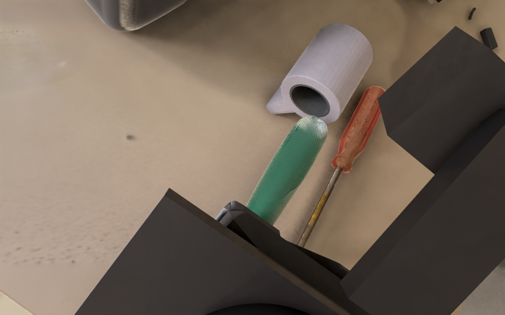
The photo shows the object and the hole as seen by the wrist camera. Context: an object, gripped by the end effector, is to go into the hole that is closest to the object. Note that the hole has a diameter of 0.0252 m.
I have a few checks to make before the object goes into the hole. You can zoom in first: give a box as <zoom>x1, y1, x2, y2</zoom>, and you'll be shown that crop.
<zoom>230, 30, 410, 210</zoom>
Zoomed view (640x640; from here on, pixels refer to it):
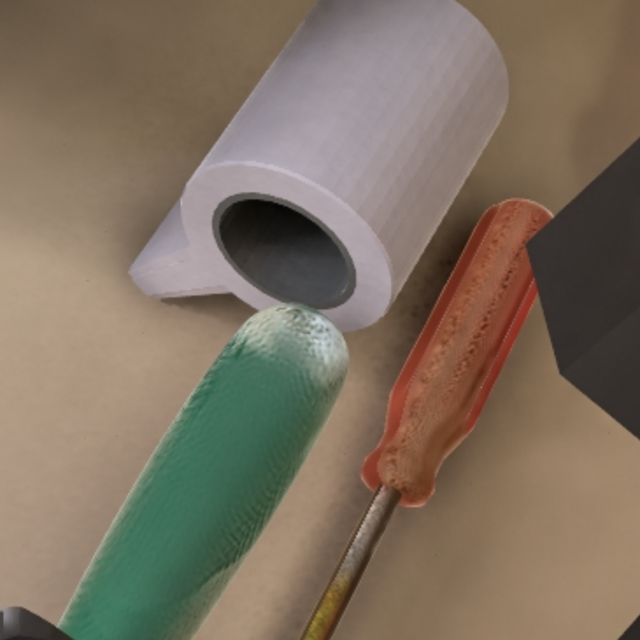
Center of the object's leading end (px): (316, 318)
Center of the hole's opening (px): (282, 253)
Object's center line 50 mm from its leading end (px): (168, 559)
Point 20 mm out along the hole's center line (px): (227, 338)
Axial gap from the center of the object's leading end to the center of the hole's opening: 8 mm
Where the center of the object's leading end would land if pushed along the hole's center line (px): (336, 286)
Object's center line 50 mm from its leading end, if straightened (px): (170, 553)
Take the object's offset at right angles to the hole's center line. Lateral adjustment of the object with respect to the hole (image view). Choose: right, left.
Left
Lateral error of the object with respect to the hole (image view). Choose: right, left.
Right
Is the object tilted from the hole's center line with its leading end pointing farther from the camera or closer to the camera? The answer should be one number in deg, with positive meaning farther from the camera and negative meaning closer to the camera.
-4.0
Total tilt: 4.0°
